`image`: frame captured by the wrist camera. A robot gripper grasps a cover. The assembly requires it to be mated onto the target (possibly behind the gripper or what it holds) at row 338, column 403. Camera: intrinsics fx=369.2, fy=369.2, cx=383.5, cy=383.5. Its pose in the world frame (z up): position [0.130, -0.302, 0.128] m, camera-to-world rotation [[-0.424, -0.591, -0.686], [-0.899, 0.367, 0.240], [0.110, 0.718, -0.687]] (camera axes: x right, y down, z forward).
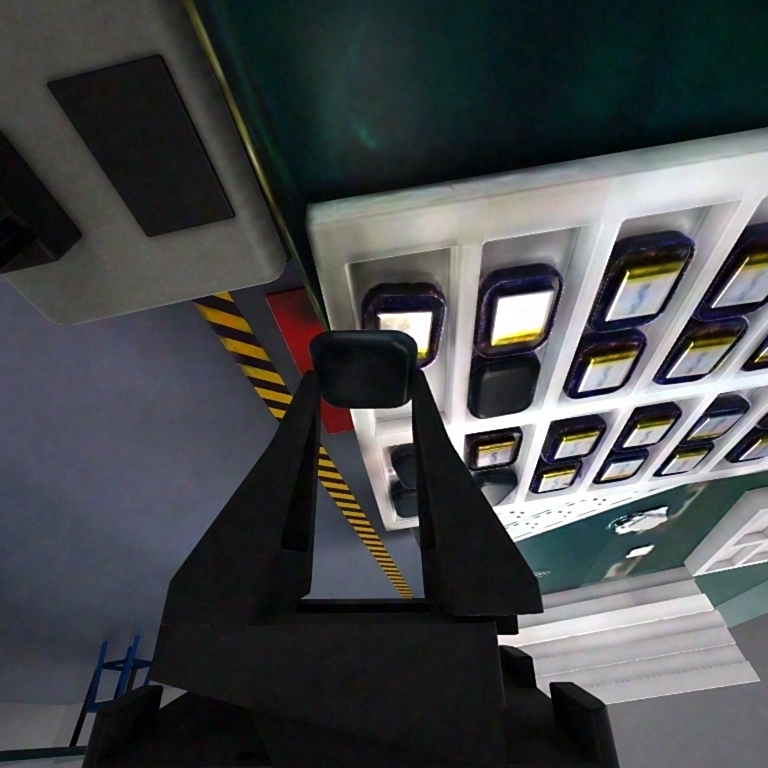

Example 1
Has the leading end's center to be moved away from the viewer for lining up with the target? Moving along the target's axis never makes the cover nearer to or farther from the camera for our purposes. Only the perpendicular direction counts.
Yes

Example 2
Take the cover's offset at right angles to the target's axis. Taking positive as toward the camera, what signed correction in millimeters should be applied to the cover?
-14 mm

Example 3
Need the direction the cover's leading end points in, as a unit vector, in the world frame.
[0.08, -0.15, -0.98]

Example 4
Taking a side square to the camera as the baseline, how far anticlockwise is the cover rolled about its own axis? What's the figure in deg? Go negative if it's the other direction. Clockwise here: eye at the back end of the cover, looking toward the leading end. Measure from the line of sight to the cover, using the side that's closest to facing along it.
+4

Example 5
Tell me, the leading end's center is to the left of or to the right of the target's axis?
Left

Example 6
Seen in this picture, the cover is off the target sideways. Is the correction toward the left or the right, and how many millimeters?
Toward the right, 18 mm

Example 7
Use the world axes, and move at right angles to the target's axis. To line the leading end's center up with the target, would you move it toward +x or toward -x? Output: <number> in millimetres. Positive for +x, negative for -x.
-19

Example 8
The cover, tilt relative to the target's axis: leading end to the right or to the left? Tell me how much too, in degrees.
Right, 7°

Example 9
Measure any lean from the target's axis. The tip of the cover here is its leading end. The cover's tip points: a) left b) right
b

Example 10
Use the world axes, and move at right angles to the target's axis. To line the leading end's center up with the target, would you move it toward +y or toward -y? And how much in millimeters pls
-y, 13 mm

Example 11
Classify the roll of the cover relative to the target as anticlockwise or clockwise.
Anticlockwise

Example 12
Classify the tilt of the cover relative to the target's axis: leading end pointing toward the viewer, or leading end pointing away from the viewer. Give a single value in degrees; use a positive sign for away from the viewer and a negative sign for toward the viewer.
-7

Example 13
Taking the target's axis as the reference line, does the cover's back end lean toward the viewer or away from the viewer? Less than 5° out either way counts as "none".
Away

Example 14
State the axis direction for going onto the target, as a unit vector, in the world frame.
[0.00, 0.00, -1.00]
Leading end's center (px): (365, 372)
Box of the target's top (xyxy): [374, 310, 434, 363]
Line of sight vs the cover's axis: 52°
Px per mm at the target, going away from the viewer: 1.6
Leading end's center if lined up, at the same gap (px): (415, 389)
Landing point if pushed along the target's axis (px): (359, 320)
